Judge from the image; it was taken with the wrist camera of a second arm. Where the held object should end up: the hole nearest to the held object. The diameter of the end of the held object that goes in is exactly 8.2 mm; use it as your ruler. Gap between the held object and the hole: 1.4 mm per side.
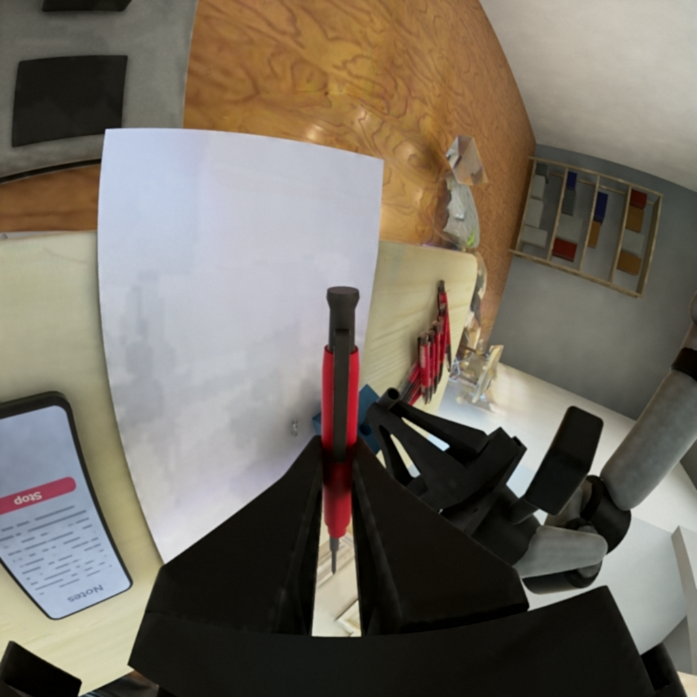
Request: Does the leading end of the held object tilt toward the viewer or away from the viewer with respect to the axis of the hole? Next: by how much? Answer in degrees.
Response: 11° away

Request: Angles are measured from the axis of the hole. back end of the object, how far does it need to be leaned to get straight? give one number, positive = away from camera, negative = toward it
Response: +11°

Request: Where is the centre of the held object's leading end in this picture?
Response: (364, 424)

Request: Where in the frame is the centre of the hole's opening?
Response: (365, 429)

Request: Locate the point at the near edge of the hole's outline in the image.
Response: (360, 432)

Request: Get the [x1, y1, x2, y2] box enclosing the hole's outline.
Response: [359, 423, 371, 436]

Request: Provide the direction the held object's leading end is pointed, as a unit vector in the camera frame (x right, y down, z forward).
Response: [-0.33, 0.56, 0.76]

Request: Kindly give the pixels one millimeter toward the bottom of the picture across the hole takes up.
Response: 1.3

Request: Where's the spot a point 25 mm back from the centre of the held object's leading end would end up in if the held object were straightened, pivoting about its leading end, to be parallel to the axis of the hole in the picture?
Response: (382, 410)

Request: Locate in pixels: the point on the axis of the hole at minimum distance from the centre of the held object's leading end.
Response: (365, 429)

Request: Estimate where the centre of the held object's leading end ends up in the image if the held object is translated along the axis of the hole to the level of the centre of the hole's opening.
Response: (363, 424)

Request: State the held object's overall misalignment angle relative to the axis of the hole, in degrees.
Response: 12

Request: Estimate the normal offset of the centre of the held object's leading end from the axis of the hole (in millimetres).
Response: 4.3
